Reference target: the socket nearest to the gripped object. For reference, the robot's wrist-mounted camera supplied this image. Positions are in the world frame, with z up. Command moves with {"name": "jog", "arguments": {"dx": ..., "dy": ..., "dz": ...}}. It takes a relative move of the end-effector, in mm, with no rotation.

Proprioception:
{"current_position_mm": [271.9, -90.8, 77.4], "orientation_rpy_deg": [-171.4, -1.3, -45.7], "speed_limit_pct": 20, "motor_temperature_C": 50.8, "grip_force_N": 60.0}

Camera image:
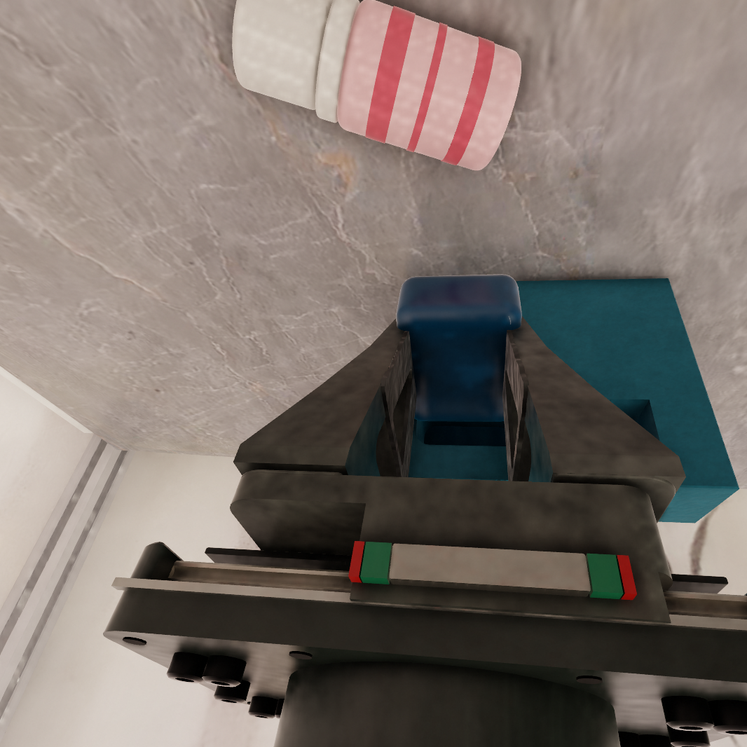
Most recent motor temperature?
50.8 C
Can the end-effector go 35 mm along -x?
{"name": "jog", "arguments": {"dx": -35.0, "dy": 0.0, "dz": 0.0}}
